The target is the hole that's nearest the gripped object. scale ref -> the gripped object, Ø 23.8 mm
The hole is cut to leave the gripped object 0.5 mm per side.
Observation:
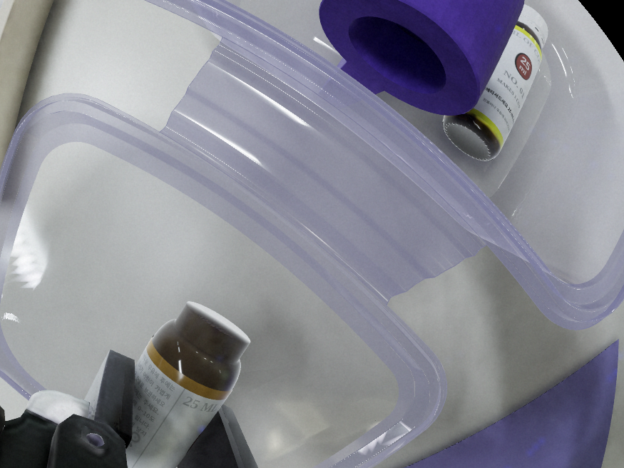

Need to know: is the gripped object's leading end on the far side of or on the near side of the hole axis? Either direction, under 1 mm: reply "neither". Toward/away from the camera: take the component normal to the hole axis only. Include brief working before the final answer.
Leading end at [218, 321], hole at [396, 56]
Gap along the axis ≈ 77.3 mm
Pushed straight in, it lands at [394, 62]
Its miss has a component of 6.5 px to the far side
Scale that way ≈ 2.03 px/mm
Offset = 6.5 / 2.03 = 3.2 mm
Final answer: Far side
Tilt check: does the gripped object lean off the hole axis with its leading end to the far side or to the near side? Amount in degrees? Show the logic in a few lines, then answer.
If it were straight, the gripped object would be seen about 108° from end-on
It's seen about 101° from end-on
Its rear end leans 108 - 101 = 7° to the near side, so its leading end points to the far side
Final answer: Far side, 7°
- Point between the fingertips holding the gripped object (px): [155, 407]
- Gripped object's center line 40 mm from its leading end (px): [141, 441]
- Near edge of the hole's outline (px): [412, 32]
